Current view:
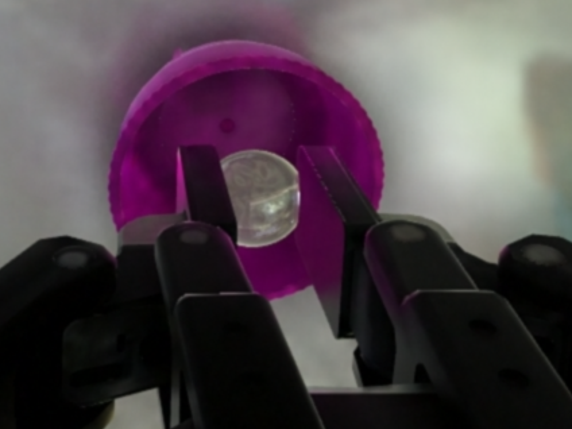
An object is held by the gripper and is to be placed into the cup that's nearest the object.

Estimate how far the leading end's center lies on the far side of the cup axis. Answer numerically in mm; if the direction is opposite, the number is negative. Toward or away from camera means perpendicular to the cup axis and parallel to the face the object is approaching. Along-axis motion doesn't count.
-0.4

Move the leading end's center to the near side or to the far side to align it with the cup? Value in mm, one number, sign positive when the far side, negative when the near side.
+0.4

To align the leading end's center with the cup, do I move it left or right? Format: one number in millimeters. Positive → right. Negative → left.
-0.4

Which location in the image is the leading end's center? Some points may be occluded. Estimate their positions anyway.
[251, 193]

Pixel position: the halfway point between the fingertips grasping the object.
[252, 191]

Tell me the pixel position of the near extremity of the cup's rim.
[210, 75]

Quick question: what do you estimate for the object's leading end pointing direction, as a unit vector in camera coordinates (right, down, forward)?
[-0.04, -0.28, 0.96]

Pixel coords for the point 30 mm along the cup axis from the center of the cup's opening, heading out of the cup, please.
[274, 269]

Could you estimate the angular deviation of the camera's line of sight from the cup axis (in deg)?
30°

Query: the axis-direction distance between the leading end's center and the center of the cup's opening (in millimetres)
3.0 mm

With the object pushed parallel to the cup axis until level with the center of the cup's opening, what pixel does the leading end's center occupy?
[249, 186]
